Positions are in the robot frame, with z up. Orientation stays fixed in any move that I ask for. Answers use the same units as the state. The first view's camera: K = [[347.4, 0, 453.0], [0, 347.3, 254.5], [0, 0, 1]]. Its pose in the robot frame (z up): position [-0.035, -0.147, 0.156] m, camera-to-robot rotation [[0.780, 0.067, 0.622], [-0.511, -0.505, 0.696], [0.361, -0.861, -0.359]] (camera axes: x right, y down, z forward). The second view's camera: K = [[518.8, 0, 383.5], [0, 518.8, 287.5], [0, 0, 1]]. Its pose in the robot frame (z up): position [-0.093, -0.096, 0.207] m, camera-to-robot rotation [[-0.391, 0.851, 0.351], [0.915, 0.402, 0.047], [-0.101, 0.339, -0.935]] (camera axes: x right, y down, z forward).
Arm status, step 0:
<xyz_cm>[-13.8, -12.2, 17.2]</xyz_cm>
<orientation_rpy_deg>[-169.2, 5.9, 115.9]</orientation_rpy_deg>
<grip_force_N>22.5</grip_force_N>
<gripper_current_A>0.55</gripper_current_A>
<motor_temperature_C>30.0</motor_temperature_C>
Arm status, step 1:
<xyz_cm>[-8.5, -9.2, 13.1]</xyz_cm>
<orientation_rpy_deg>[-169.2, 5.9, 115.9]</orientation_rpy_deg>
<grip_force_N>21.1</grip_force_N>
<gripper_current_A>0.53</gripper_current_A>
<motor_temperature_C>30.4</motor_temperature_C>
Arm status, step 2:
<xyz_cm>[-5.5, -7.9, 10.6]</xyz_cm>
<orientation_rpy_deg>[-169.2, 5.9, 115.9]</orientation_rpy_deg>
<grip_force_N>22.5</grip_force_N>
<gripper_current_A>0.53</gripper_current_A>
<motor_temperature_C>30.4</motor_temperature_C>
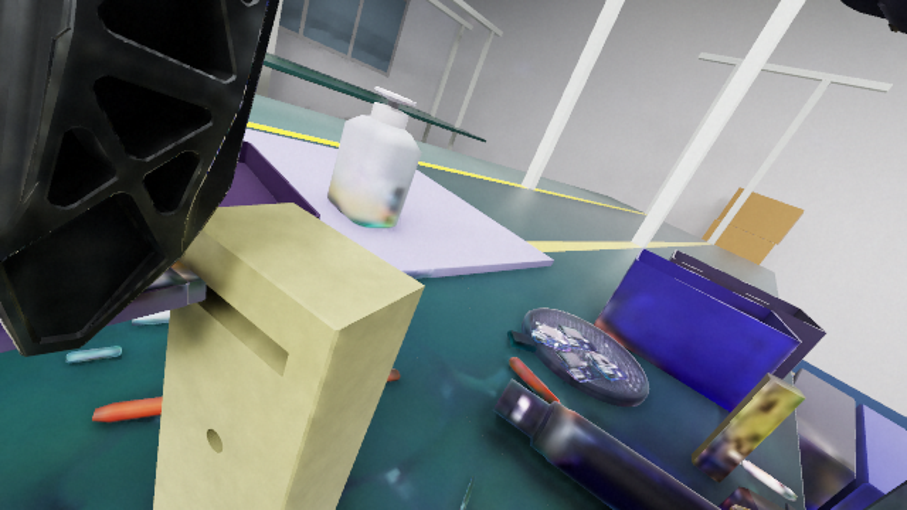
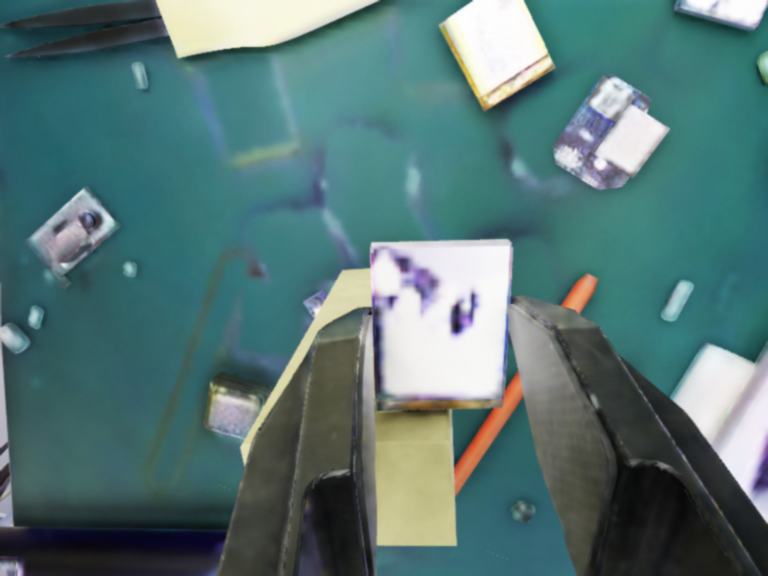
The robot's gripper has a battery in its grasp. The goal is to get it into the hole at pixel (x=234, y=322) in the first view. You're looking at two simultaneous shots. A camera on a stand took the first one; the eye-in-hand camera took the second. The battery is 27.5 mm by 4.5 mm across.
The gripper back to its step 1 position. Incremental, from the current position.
[-3.0, -1.3, 2.5]
